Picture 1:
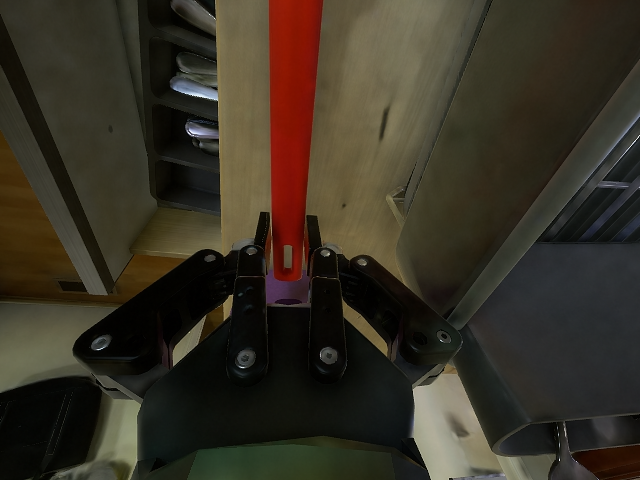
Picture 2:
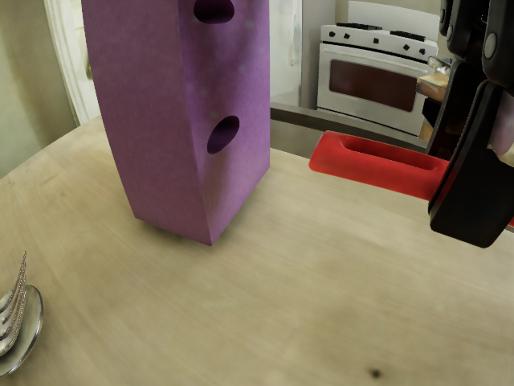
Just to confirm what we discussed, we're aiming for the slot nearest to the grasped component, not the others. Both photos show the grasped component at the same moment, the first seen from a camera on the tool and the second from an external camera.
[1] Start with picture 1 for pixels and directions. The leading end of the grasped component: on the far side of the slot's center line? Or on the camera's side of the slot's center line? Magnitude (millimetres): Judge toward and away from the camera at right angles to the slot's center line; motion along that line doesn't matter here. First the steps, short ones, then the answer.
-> Picture 1: leading end at (287, 278), slot at (288, 303)
Picture 2: leading end at (316, 147), slot at (224, 132)
Let g be the gap along the axis, d the offset away from picture 1's camera, and s the offset to the right in picture 1
s ≈ 0.7 mm
In picture 1 it looks 18.7 mm out along the axis: 0.59 g + 0.8 d = 18.7
In picture 2 it looks 27.9 mm out along the axis: 0.88 g + 0.26 d - 0.4 s = 27.9
Solving: g = 32.1 mm, d = -0.3 mm
Answer: Camera's side, 0.3 mm
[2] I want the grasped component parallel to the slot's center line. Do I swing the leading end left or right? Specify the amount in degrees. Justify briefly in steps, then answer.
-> Leading end at (287, 278)
50 mm back along its center line: (289, 226)
If it were straight, that would be at (284, 226)
The difference has a component of 4.6 px right
At about 1.57 px/mm, that's 4.6 / 1.57 = 2.9 mm
Its rear end leans asin(2.9 / 50) = 3° that way, so its leading end points left
Answer: Right, 3°
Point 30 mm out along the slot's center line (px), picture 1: (286, 280)
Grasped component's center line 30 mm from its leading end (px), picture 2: (411, 171)
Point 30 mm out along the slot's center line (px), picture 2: (309, 146)
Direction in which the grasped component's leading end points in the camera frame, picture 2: [-0.90, -0.25, 0.36]
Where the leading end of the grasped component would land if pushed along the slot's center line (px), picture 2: (223, 132)
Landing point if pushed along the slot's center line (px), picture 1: (289, 304)
